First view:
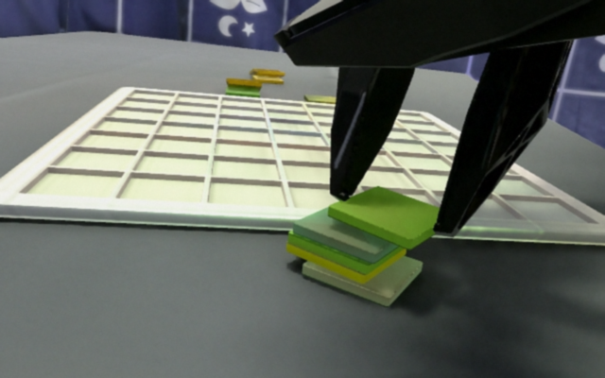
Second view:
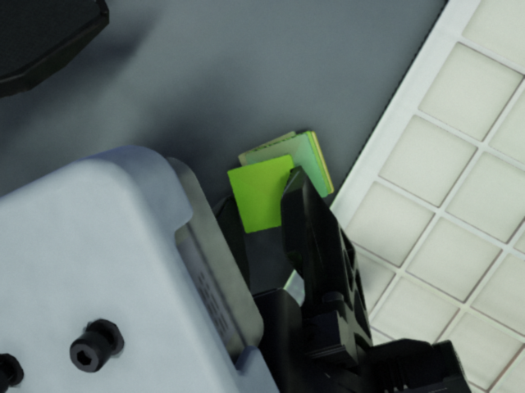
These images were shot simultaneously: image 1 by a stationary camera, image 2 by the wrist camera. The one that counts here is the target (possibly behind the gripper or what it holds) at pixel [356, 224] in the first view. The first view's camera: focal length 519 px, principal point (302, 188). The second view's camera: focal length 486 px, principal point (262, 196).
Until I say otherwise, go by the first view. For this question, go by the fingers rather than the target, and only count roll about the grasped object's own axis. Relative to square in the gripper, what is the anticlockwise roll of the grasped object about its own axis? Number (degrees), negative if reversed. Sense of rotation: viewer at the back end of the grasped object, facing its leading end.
-6

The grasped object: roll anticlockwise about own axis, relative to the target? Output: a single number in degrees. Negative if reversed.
-4

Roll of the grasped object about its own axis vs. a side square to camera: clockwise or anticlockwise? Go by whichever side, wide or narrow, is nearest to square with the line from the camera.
clockwise

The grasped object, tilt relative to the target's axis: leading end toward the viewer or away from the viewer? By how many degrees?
2° away

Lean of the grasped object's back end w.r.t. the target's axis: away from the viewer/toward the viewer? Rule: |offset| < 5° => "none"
none
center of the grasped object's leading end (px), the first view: (390, 219)
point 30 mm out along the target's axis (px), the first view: (371, 122)
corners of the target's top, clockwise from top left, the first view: (291, 222), (340, 200), (417, 226), (375, 254)
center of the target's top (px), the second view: (285, 175)
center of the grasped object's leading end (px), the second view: (268, 193)
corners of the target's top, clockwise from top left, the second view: (243, 155), (306, 132), (328, 196), (267, 215)
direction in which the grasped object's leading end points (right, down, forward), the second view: [0.23, -0.21, 0.95]
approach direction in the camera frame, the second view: [0.20, -0.23, 0.95]
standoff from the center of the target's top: 0.3 cm
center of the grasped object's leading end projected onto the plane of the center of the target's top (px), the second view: (270, 191)
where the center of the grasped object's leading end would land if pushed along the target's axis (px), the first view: (389, 229)
